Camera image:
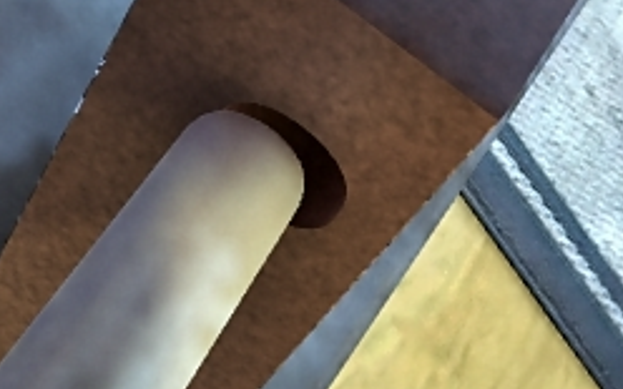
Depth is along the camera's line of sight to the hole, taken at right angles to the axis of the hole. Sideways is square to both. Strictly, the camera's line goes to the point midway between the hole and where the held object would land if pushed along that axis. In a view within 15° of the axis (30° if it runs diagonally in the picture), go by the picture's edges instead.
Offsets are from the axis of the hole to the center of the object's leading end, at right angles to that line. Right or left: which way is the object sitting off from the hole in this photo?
left
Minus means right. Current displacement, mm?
2 mm
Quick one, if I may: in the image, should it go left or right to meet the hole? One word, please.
right
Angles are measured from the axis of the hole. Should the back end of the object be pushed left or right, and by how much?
Left, 3°
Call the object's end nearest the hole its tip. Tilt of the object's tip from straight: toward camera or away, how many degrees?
Away, 9°
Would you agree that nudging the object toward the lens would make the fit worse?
Yes
